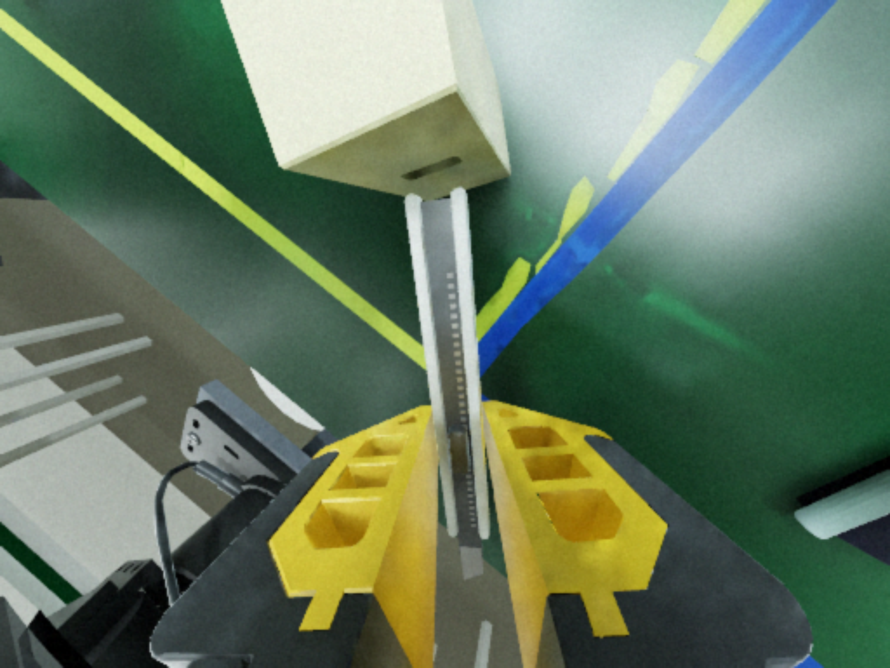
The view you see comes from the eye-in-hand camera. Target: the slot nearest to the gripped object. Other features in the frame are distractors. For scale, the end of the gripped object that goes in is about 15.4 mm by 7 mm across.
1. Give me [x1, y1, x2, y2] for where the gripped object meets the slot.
[330, 80, 640, 390]
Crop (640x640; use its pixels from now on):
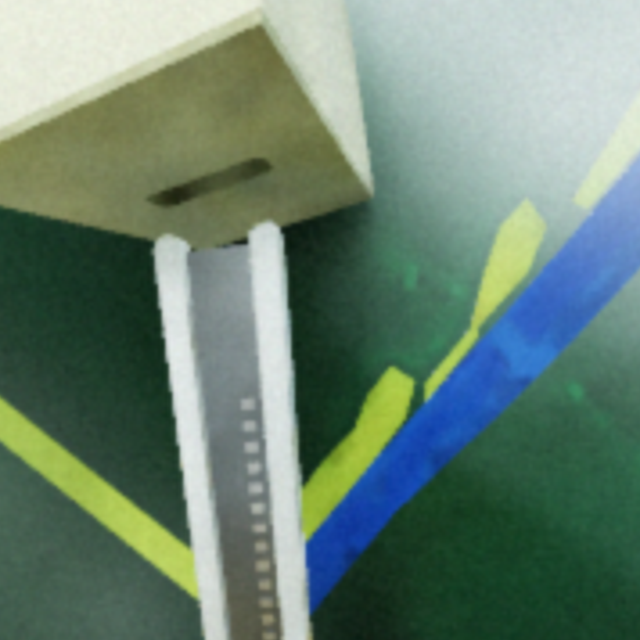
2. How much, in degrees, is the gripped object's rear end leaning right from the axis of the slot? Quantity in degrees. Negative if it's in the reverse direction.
-7.1
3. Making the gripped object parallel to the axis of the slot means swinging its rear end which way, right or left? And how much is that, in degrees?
7.1 degrees right
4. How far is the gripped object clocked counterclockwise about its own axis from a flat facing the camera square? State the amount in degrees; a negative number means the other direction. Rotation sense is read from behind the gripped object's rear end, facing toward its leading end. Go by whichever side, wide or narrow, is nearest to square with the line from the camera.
9.4
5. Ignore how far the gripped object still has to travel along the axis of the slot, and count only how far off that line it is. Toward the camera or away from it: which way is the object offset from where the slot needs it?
Toward
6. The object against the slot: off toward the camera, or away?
toward the camera
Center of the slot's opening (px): [209, 184]
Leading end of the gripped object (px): [217, 231]
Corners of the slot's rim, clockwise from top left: [140, 199], [260, 155], [277, 169], [166, 208]
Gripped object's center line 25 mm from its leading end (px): [238, 436]
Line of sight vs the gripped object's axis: 80.9 degrees
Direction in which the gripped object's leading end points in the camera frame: [-0.10, -0.95, -0.31]
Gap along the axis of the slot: 6.4 mm
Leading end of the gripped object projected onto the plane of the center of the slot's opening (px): [205, 173]
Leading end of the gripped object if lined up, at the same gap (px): [220, 238]
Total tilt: 7.2 degrees
